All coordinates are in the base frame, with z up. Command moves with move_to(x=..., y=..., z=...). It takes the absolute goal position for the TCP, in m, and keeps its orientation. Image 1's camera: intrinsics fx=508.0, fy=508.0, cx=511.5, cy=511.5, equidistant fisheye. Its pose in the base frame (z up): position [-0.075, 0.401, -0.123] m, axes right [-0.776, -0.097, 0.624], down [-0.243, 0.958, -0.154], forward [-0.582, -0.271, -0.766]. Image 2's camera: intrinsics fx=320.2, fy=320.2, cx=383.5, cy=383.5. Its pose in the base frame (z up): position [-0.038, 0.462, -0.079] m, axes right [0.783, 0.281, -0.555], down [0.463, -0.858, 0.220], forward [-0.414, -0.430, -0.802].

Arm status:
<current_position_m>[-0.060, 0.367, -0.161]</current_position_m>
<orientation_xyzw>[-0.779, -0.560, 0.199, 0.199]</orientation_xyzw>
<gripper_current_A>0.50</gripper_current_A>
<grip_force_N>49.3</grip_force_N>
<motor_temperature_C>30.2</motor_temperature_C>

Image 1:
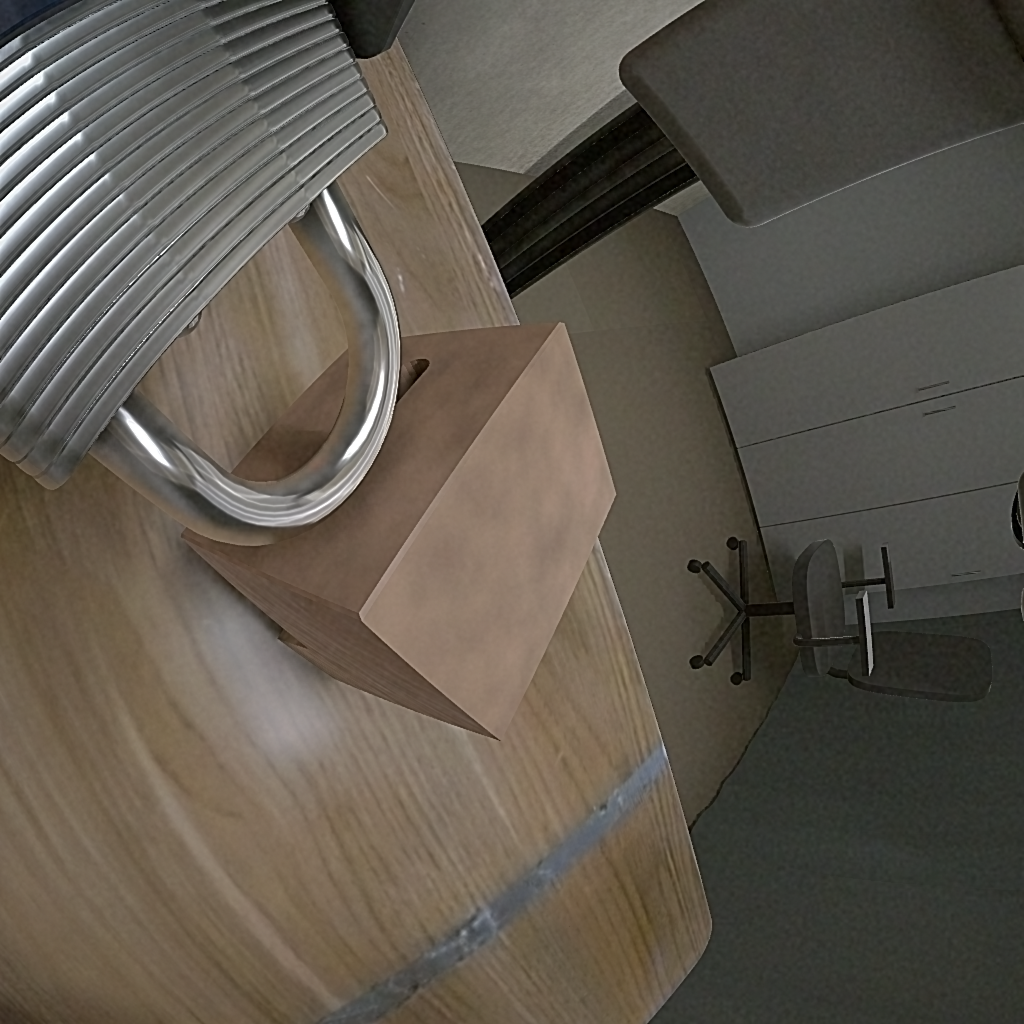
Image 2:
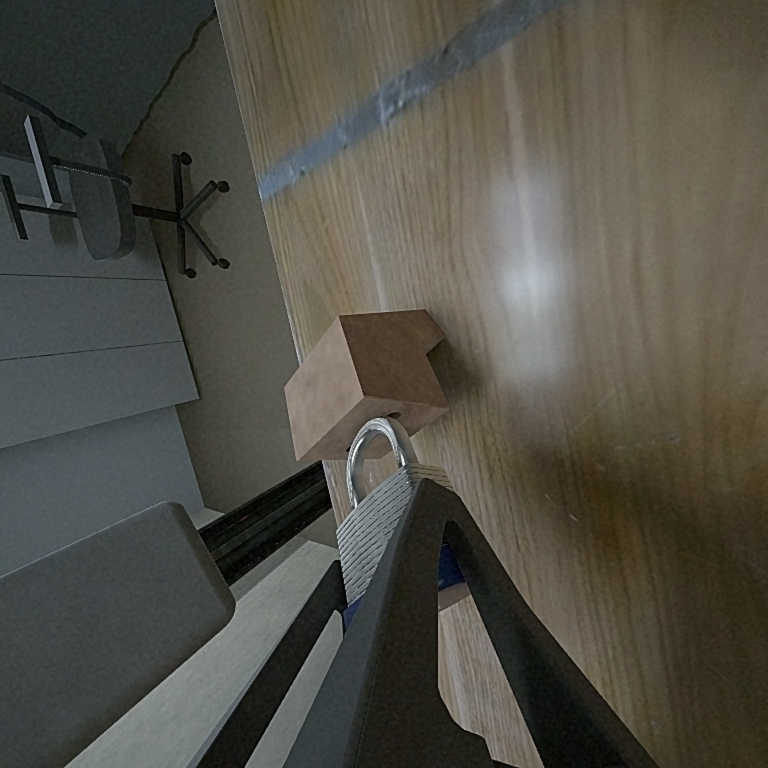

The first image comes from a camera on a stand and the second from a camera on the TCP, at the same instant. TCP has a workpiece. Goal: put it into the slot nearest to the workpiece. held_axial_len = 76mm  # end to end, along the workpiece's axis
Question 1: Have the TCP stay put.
move_to(x=-0.060, y=0.367, z=-0.161)
